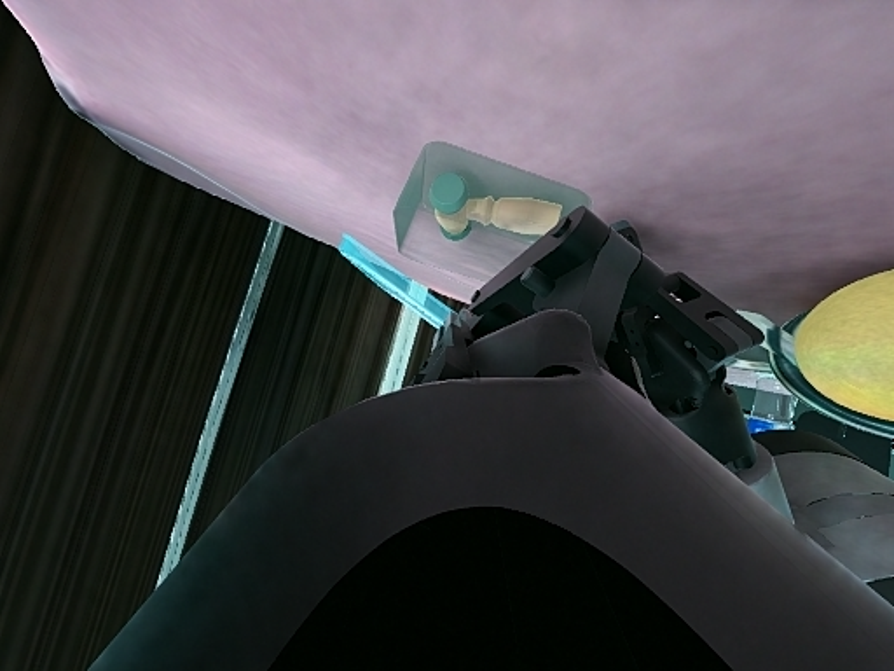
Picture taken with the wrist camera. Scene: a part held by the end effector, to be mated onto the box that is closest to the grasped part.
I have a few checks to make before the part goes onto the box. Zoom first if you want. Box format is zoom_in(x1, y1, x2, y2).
zoom_in(160, 50, 620, 510)
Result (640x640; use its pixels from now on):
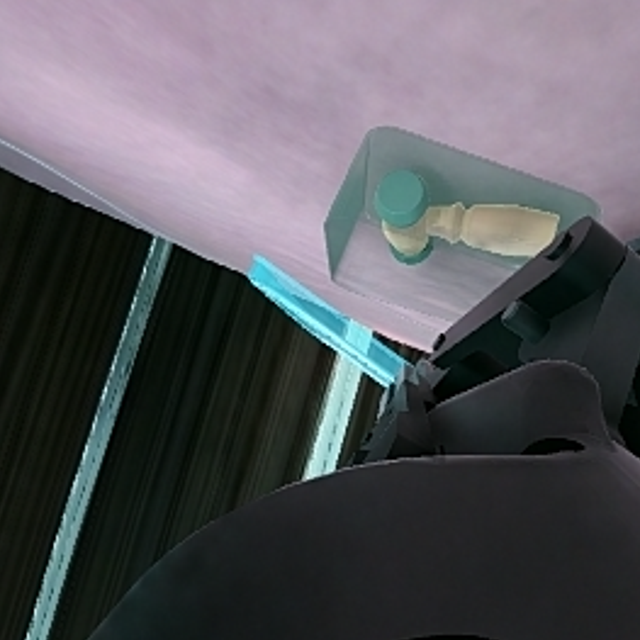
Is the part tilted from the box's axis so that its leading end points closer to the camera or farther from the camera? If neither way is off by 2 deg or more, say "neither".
neither
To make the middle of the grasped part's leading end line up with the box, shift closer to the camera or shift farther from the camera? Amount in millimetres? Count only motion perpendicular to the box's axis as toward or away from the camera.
Can't tell exactly from this view: probably between 9 mm closer and 8 mm farther. A closer look or another angle would help.
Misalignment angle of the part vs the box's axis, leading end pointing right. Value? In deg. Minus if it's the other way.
22
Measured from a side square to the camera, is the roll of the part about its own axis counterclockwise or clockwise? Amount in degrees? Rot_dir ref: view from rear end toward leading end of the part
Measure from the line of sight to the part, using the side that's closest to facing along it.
counterclockwise, 9 deg
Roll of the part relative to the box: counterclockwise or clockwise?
counterclockwise
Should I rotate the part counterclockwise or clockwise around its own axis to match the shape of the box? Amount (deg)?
clockwise, 10 deg
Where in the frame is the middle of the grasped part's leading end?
(383, 358)
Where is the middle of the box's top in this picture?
(444, 291)
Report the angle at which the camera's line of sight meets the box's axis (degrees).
71 deg
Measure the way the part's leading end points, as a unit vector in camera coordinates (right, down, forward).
[0.59, -0.81, 0.03]
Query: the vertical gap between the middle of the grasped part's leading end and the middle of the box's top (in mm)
44 mm
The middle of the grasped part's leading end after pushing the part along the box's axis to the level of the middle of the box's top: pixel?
(402, 284)
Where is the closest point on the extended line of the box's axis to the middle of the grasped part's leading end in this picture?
(424, 367)
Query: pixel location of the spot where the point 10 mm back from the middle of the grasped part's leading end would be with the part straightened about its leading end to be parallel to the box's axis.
(378, 375)
